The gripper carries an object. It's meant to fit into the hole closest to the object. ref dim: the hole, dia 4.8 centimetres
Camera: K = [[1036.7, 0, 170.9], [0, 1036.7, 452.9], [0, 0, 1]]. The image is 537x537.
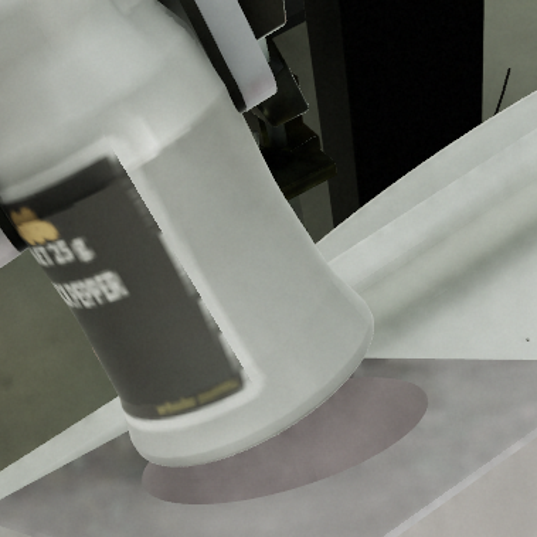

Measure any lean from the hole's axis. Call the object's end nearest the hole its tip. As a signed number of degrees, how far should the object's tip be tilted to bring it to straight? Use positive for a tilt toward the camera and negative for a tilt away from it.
+9°

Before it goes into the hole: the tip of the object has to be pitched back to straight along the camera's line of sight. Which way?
Toward the lens

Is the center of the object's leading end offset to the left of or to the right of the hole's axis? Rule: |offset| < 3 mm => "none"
none

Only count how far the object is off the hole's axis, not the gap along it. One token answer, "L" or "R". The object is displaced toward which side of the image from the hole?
L

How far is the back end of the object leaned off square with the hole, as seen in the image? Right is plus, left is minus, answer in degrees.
-12°

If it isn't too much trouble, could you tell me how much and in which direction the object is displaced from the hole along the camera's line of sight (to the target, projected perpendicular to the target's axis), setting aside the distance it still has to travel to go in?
4 mm away from the camera
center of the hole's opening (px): (280, 435)
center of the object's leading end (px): (252, 381)
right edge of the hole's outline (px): (423, 391)
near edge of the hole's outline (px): (298, 487)
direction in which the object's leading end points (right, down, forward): [0.50, 0.76, 0.42]
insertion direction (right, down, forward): [0.31, 0.90, 0.31]
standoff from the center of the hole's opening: 9 mm
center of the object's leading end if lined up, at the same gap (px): (265, 384)
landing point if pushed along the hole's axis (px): (268, 431)
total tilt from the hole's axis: 15°
